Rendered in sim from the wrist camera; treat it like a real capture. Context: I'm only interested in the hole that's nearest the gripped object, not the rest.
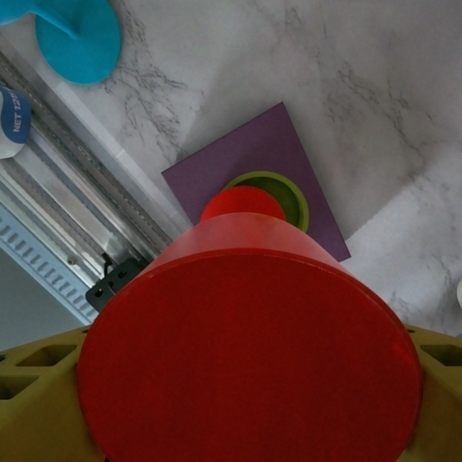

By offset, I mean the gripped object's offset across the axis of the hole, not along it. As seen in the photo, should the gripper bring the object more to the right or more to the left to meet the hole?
It should bring it more to the right.
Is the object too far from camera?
Yes
